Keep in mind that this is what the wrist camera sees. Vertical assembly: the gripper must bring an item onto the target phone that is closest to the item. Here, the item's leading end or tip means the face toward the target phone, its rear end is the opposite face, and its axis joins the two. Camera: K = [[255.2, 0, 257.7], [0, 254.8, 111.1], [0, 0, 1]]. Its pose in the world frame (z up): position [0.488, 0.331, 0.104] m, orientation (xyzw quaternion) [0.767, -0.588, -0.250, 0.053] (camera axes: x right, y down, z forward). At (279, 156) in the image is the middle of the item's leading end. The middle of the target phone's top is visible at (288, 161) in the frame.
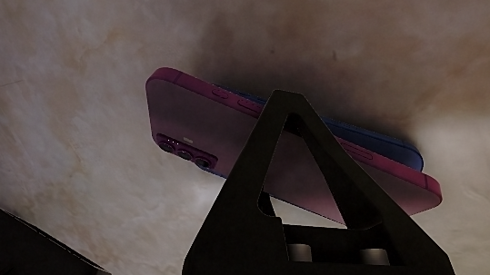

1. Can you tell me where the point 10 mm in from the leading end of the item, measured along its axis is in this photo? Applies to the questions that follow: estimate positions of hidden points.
(275, 171)
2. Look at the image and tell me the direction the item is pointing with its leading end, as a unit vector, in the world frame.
[0.41, 0.09, -0.91]
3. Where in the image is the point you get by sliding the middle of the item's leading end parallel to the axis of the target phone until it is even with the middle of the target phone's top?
(289, 135)
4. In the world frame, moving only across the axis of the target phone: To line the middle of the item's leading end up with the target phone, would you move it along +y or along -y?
-y
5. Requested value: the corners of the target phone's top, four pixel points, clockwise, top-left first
(195, 80), (432, 155), (380, 241), (188, 164)
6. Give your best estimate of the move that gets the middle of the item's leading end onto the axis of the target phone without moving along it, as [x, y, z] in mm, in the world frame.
[-18.7, -3.9, 0.0]
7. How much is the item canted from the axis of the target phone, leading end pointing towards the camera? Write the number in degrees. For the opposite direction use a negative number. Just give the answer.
24
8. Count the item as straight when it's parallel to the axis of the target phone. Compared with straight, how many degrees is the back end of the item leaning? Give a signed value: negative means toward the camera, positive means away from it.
+24°
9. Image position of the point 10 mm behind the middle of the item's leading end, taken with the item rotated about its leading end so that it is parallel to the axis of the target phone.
(274, 166)
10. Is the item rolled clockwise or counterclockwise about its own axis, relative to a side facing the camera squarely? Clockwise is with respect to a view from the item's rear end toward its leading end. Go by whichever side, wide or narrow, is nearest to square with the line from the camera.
clockwise
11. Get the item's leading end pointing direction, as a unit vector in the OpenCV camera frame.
[0.29, -0.73, 0.62]
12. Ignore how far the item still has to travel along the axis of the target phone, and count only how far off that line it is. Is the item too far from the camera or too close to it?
Too close to the camera, by 18.2 mm.
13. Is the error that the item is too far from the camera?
No
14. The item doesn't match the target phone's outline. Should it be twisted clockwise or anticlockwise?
anticlockwise
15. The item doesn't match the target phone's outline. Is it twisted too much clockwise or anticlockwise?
clockwise
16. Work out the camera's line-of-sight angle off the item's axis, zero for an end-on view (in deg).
59
